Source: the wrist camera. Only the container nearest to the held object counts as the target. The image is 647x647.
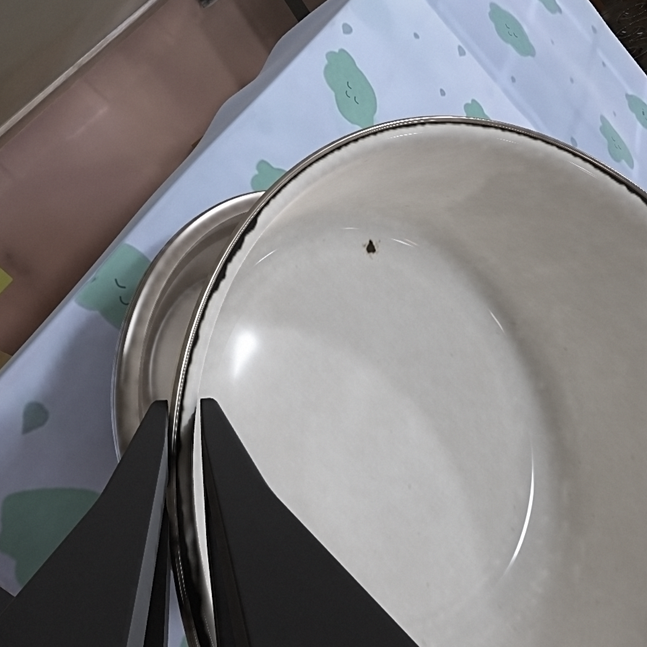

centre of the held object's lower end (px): (368, 416)
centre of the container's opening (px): (308, 380)
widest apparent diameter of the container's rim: 402 px
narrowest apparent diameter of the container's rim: 301 px
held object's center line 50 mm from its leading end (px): (474, 440)
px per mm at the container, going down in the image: 2.4
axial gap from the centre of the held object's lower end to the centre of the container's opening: 49 mm
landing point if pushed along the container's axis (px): (284, 399)
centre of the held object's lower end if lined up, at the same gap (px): (394, 392)
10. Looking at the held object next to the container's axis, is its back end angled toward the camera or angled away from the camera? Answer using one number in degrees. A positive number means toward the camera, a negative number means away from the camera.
+14
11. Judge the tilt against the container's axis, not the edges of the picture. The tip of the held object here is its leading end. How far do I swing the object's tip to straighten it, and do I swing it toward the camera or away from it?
14°, toward the camera
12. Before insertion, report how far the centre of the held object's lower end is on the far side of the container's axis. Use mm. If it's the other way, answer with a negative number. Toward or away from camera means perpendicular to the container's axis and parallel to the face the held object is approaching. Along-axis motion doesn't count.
-12
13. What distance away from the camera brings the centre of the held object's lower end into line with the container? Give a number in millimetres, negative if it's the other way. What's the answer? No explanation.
+12
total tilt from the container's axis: 14 degrees
